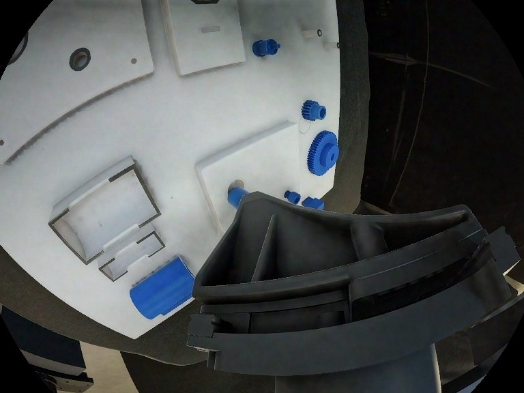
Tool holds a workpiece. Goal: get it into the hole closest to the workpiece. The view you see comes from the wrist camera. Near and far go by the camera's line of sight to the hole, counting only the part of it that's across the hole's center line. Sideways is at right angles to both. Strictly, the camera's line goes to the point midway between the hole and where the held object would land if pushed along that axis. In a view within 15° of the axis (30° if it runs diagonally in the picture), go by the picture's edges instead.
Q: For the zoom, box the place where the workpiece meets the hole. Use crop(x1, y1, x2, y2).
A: crop(190, 140, 290, 240)
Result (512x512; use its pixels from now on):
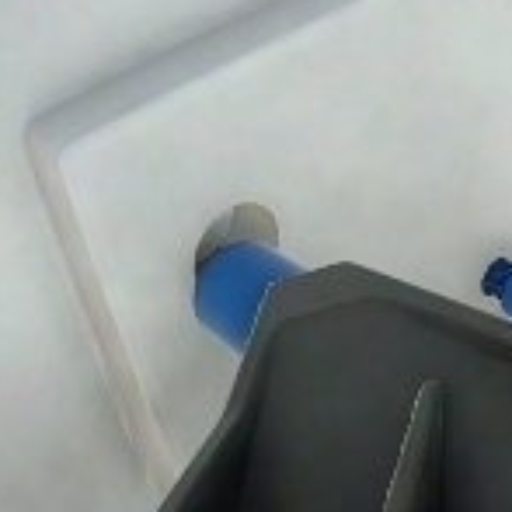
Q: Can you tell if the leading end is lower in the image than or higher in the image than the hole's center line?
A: lower
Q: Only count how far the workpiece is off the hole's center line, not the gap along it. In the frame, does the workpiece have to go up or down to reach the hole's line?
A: It has to go up in the frame.
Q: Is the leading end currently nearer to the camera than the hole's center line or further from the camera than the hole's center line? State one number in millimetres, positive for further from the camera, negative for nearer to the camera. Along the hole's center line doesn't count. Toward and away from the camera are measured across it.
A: -6
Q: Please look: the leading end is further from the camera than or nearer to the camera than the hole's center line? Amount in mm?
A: nearer, 6 mm
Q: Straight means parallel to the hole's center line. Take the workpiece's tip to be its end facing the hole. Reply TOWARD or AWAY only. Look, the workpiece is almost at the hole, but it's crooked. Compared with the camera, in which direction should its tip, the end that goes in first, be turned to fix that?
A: TOWARD
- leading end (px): [239, 290]
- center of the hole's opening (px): [238, 252]
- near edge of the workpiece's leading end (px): [202, 264]
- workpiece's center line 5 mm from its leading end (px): [255, 301]
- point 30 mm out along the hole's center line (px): [360, 334]
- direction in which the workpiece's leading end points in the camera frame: [-0.57, -0.33, 0.75]
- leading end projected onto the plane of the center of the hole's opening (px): [200, 261]
